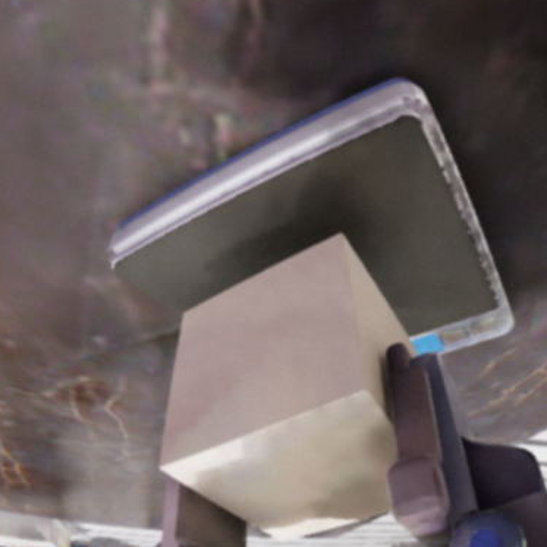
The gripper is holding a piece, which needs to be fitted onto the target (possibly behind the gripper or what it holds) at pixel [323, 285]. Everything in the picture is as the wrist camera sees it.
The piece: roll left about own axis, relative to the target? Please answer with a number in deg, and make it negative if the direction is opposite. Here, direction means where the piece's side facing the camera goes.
0

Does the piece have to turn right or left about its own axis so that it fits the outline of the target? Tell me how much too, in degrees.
0 degrees

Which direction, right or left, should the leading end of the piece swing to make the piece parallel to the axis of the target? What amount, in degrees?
0 degrees

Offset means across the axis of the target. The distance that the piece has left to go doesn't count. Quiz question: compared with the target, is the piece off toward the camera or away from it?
Toward it

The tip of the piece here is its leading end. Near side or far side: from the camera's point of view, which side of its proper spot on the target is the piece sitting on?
Near side

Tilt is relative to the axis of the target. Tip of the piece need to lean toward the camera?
Yes

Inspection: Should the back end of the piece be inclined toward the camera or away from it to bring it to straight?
The back end should be inclined 12° away from the camera.

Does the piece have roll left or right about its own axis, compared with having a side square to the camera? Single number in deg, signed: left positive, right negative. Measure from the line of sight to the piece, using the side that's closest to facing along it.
+28
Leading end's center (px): (305, 330)
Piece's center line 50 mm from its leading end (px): (314, 485)
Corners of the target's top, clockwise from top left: (105, 266), (418, 109), (502, 309), (271, 384)
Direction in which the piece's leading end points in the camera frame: [-0.05, -0.75, 0.66]
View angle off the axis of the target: 52 degrees
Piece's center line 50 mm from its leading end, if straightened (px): (316, 501)
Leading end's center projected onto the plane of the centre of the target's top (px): (301, 276)
